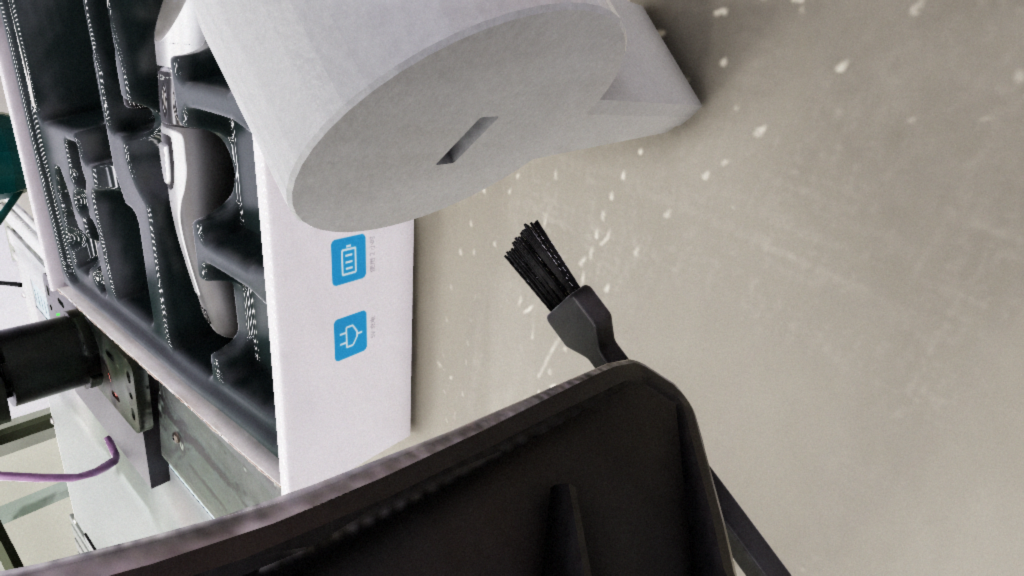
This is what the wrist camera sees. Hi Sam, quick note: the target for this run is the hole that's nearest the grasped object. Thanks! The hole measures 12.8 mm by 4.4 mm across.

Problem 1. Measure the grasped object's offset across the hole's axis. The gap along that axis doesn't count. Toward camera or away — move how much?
2.7 mm toward the camera.
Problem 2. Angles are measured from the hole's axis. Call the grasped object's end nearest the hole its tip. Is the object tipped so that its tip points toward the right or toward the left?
Its tip points toward the left.
